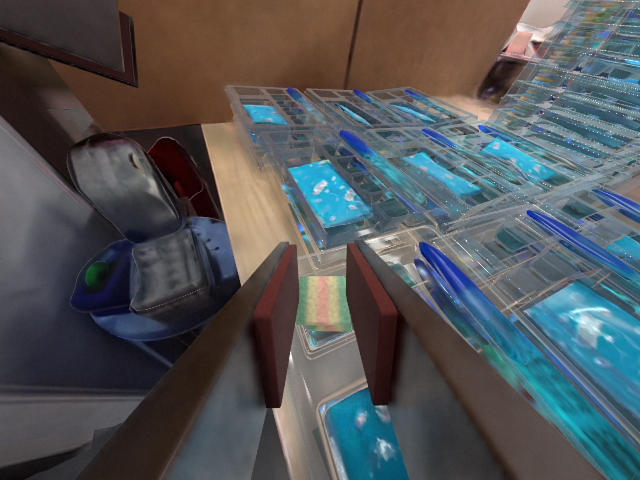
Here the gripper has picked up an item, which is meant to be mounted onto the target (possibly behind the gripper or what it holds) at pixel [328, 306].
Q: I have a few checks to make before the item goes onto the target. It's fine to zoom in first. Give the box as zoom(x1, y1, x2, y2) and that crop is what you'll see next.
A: zoom(260, 250, 370, 360)
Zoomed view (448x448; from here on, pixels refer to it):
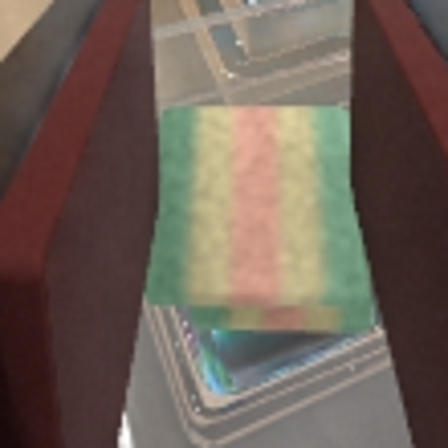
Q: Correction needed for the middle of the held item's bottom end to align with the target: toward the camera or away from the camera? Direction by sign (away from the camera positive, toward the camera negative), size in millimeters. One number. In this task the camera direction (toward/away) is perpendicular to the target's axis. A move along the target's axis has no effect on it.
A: +4.4
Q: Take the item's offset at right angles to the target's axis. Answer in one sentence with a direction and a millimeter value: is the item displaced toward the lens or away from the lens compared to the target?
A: It is displaced 4.4 mm toward the lens.
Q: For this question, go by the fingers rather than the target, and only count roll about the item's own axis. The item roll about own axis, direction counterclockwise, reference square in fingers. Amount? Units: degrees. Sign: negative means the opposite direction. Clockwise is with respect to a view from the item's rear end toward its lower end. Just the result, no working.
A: -1.3
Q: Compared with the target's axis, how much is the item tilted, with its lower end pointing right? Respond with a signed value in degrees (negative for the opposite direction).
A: +9.3
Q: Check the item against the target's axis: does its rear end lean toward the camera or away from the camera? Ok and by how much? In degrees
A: Away, 6.9°
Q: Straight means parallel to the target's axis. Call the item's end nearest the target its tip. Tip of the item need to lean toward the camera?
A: No
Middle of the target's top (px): (280, 228)
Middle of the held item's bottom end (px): (255, 204)
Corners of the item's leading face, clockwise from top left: (163, 119), (346, 119), (368, 309), (143, 308)
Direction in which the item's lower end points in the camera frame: [0.01, 0.76, 0.65]
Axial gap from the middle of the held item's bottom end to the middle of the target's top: 14.1 mm
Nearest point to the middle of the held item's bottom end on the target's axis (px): (299, 178)
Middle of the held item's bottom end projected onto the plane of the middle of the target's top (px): (241, 253)
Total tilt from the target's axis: 11.5°
